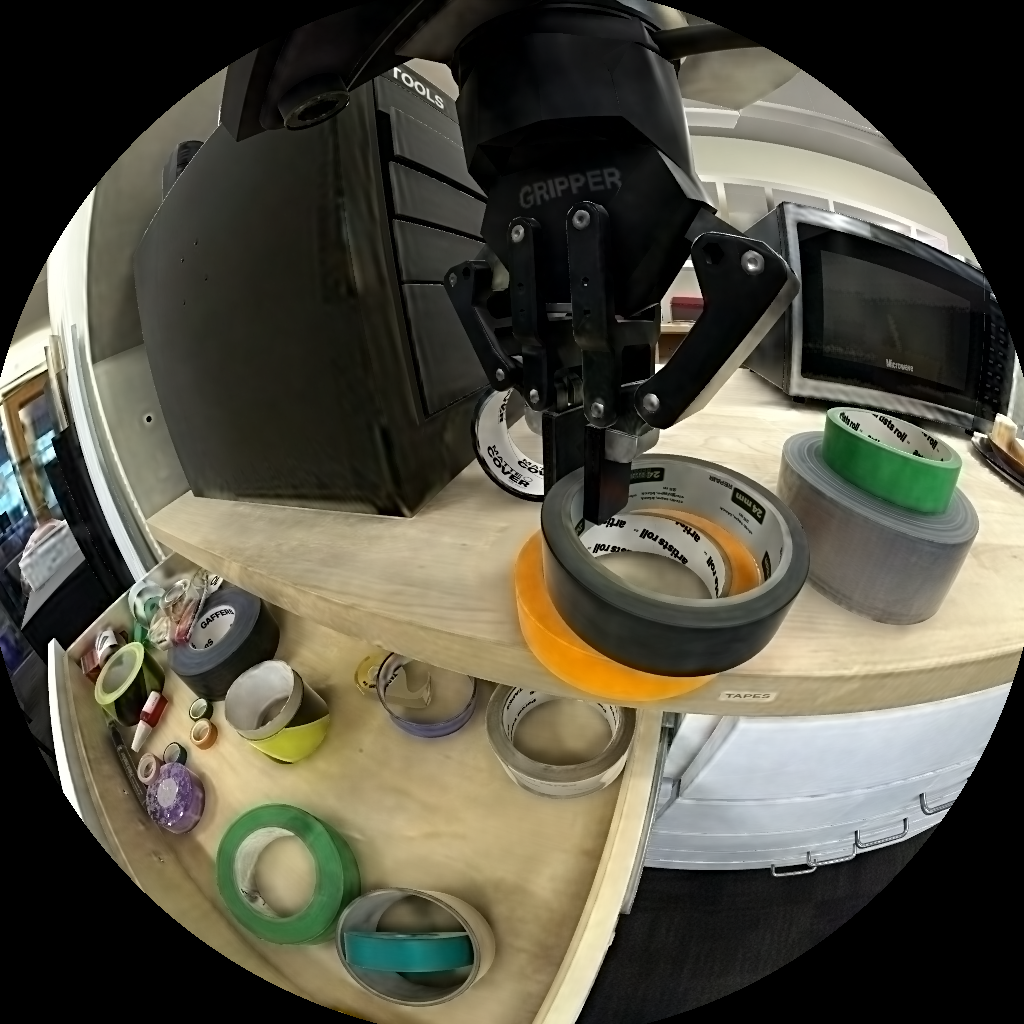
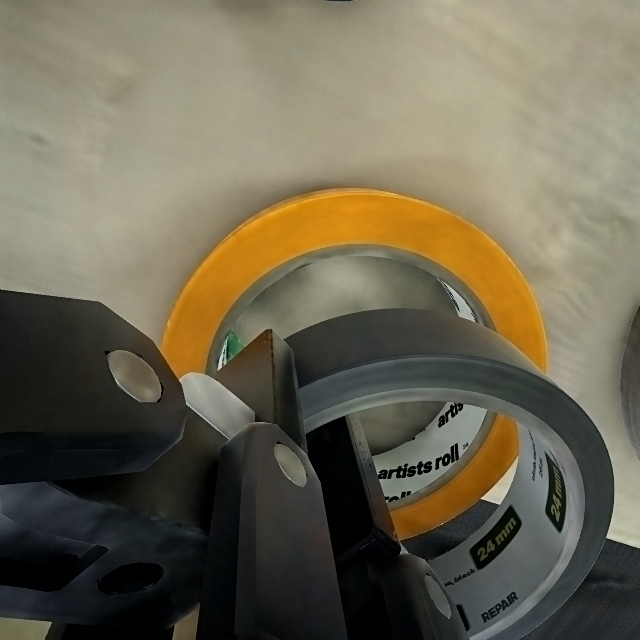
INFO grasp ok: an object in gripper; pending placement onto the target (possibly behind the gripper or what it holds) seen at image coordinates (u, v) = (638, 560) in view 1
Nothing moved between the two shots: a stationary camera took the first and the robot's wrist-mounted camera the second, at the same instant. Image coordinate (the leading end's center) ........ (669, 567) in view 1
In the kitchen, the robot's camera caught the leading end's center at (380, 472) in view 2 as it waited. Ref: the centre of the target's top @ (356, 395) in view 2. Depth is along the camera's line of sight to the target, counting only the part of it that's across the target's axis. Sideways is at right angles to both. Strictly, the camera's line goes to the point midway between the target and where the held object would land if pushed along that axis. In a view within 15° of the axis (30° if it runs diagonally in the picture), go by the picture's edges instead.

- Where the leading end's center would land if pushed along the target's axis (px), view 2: (375, 451)
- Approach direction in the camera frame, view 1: [0.13, 0.86, 0.49]
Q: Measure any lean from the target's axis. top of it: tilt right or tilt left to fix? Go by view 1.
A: left
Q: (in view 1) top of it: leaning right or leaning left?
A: right
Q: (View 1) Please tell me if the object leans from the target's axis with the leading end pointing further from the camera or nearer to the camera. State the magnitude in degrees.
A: 3° further
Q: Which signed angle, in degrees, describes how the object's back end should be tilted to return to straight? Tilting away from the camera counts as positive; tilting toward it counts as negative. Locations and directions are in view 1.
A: +3°
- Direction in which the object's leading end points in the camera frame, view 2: [-0.08, -0.38, 0.92]
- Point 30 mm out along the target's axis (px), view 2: (373, 464)
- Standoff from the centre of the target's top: 9.3 mm
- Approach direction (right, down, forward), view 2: [-0.04, -0.32, 0.95]
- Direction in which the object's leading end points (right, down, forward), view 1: [0.09, 0.83, 0.56]
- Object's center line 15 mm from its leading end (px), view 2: (393, 516)
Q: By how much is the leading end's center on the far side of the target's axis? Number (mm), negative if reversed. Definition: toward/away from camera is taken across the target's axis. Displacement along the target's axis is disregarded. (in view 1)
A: -14.2
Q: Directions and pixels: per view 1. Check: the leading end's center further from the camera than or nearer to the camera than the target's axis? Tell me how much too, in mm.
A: 14.2 mm nearer
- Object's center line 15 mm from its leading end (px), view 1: (676, 535)
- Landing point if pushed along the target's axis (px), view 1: (666, 585)
